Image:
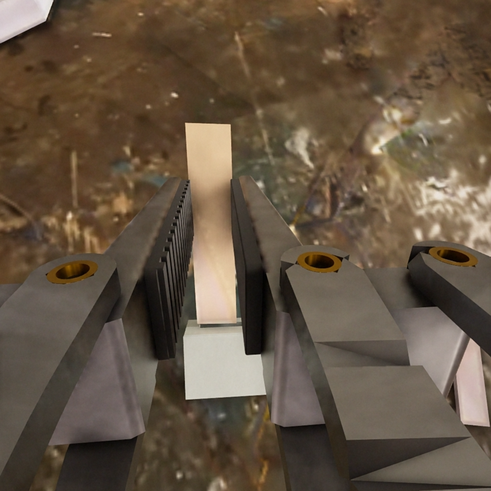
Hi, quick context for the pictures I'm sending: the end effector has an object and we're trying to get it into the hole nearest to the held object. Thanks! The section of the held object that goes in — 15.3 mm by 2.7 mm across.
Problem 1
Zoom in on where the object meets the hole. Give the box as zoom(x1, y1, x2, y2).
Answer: zoom(150, 190, 320, 360)
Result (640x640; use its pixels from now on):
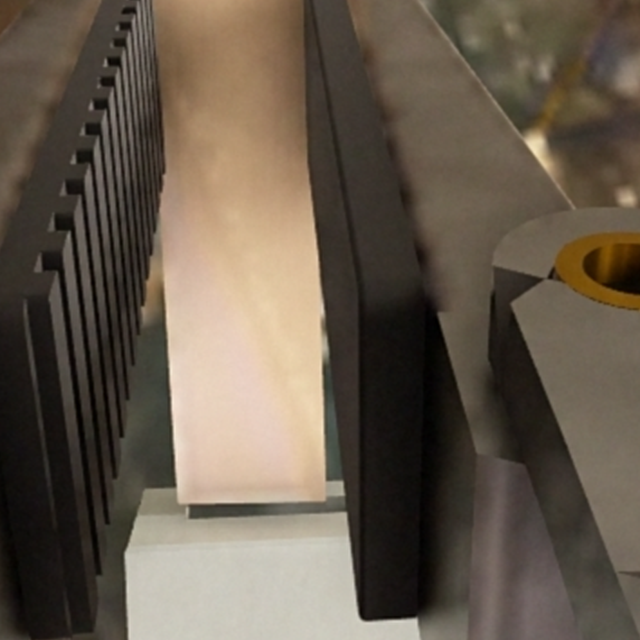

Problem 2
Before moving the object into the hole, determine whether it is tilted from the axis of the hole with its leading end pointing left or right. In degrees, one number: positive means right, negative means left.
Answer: 1

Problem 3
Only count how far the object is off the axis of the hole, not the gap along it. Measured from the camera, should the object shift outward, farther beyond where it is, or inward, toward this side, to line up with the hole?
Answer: Outward

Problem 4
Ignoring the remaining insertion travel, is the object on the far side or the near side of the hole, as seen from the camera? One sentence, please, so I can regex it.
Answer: It is on the near side.

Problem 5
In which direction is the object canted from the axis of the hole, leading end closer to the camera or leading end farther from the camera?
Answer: farther

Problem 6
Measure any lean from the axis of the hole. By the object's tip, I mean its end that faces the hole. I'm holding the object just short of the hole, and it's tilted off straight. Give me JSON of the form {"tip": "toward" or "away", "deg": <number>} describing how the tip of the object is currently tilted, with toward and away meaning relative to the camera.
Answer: {"tip": "away", "deg": 3}

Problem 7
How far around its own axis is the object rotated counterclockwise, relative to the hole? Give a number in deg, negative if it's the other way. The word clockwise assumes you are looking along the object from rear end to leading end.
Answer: -2
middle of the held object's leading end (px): [252, 498]
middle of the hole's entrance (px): [270, 507]
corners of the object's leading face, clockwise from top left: [180, 496], [325, 490], [325, 501], [178, 507]
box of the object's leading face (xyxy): [178, 490, 325, 507]
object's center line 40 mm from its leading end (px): [237, 114]
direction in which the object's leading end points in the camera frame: [0.02, 0.98, 0.17]
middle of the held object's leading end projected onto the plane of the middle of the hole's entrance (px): [253, 514]
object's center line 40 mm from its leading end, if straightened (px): [242, 112]
